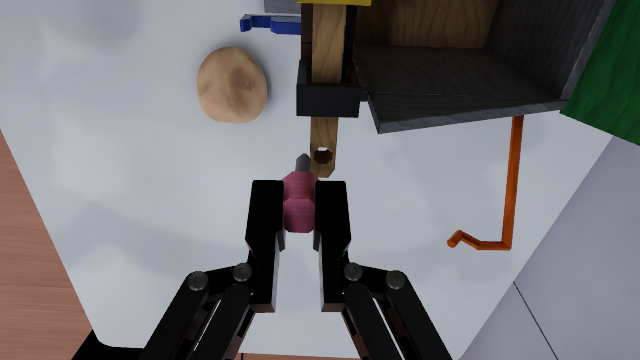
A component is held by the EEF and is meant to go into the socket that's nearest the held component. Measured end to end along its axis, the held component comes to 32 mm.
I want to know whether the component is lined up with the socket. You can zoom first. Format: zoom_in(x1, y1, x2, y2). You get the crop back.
zoom_in(230, 100, 340, 210)
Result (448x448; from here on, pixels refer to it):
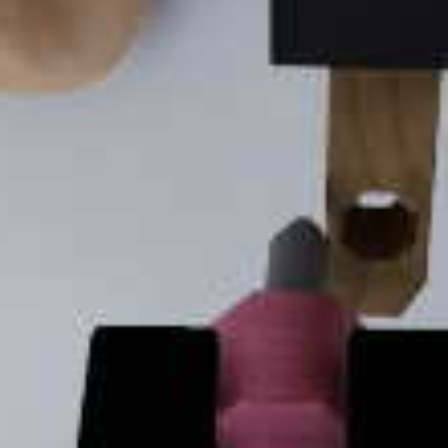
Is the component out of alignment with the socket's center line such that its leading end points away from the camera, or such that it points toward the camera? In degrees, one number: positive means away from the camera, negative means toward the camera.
1
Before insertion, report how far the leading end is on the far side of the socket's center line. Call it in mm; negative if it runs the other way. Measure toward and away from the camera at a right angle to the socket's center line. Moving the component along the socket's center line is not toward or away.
-1
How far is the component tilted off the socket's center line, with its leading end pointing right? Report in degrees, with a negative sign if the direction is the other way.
1
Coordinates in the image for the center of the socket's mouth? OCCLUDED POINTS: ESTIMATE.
(378, 226)
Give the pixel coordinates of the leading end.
(303, 226)
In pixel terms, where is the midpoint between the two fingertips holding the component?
(285, 366)
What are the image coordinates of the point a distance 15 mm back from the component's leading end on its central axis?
(294, 328)
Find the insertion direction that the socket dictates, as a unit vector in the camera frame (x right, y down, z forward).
[-0.01, -0.58, 0.81]
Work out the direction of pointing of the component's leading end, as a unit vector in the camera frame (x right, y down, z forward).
[0.01, -0.57, 0.82]
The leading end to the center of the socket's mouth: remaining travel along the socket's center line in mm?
1 mm
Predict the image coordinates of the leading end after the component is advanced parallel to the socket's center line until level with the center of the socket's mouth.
(303, 219)
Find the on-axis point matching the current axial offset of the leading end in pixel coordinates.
(378, 233)
